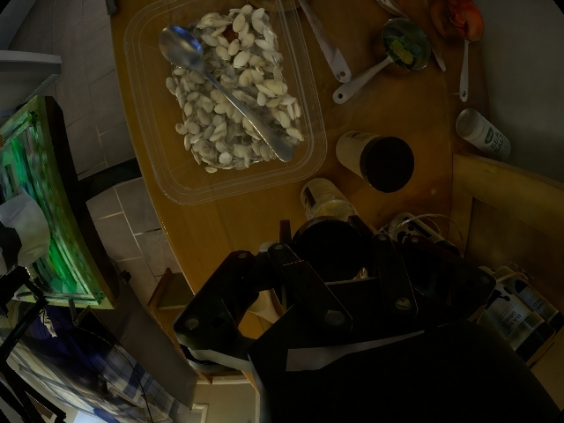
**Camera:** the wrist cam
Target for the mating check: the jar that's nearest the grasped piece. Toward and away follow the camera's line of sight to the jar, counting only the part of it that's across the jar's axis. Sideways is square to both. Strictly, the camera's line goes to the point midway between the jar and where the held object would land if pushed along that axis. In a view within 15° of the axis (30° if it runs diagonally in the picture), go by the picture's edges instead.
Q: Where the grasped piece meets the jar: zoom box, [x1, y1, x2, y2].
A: [250, 150, 430, 330]
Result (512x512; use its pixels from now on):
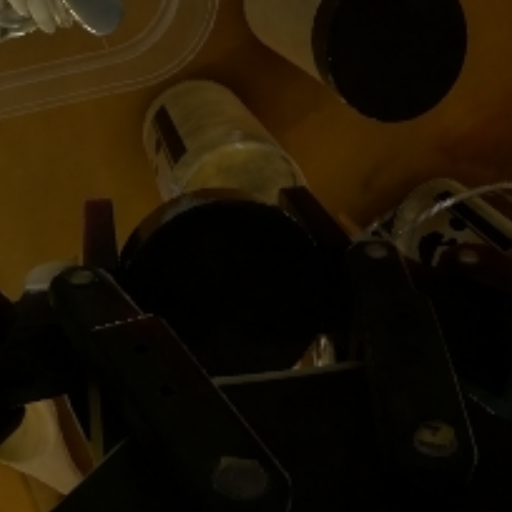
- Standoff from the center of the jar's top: 39.7 mm
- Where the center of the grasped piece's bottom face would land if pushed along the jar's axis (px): (182, 210)
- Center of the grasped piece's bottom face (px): (213, 286)
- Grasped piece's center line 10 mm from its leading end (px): (224, 302)
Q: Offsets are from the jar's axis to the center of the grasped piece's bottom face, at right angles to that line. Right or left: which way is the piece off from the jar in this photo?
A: It's off to the left.
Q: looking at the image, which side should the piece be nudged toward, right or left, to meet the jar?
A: right
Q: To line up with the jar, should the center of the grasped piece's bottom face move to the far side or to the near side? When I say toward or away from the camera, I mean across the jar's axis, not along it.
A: Far side
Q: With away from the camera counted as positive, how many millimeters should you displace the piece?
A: 15.5 mm
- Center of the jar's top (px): (252, 228)
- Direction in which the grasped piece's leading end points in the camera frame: [-0.05, -0.19, 0.98]
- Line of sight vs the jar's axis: 31°
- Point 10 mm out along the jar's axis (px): (262, 245)
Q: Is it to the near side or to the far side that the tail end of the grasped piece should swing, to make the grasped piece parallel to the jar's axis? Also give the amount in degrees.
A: Far side, 10°
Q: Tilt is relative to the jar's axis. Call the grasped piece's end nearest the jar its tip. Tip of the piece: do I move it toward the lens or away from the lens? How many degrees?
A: Toward the lens, 10°
